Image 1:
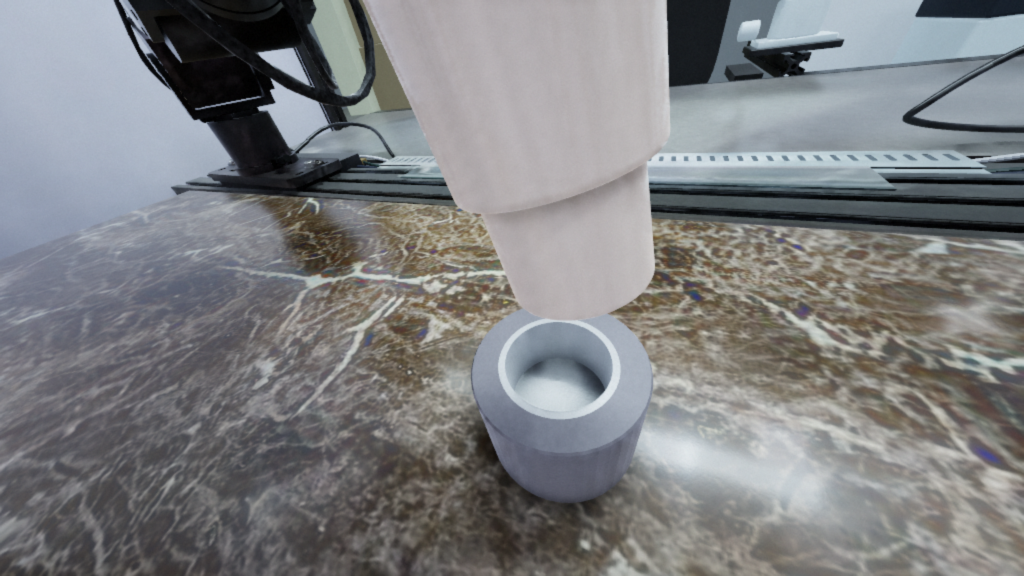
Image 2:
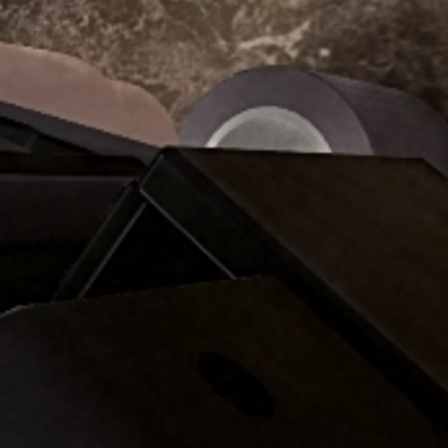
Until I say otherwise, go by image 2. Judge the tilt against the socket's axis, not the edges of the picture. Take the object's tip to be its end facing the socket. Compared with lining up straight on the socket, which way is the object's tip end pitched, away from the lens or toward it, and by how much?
Away from the lens, 13°
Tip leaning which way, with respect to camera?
Away from the camera.
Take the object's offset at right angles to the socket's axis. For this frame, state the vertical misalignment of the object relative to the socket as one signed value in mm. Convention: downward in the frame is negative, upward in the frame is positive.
+4 mm
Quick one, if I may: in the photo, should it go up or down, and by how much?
Down, 4 mm
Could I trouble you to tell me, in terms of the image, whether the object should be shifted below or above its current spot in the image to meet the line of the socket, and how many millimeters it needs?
Below, 4 mm
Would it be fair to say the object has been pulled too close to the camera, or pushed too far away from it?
pushed
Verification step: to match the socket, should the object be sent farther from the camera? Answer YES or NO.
NO
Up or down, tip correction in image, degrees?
Down 3°
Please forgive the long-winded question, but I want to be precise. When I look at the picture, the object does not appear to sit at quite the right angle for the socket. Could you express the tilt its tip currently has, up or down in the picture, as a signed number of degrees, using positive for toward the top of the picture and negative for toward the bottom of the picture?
+3°
